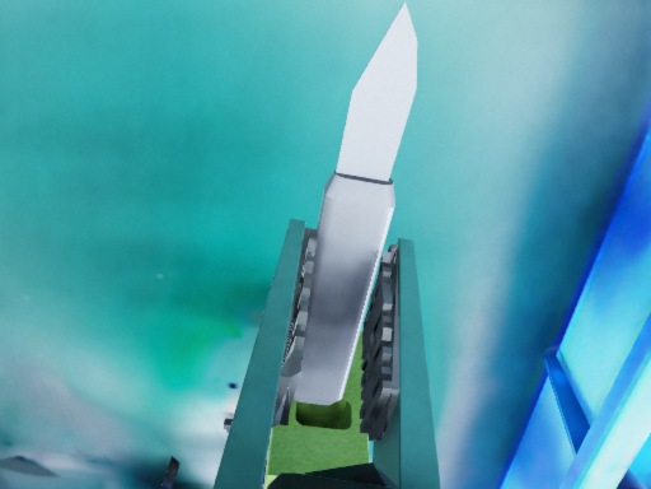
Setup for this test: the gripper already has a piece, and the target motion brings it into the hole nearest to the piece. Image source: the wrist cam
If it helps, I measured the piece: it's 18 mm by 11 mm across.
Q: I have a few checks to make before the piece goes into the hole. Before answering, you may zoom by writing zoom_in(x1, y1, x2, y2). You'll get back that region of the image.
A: zoom_in(150, 139, 500, 489)
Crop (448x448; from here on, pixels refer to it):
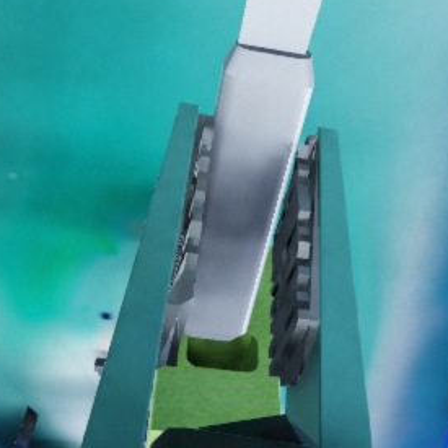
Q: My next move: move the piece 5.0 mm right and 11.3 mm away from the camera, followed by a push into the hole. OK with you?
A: No. Tilt the piece's tail end 4° towards the camera, pivoting on its leading end. Then make that move, and guide it straight in.
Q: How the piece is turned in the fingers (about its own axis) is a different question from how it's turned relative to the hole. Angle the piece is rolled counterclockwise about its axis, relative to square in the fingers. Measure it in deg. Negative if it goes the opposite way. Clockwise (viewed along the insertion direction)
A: 2
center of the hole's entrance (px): (222, 349)
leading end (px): (208, 326)
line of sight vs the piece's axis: 44°
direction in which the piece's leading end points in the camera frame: [-0.18, 0.85, 0.50]
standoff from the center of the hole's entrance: 21.5 mm
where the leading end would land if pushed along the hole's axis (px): (197, 379)
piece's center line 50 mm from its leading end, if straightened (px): (241, 168)
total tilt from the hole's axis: 4°
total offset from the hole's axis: 12.4 mm
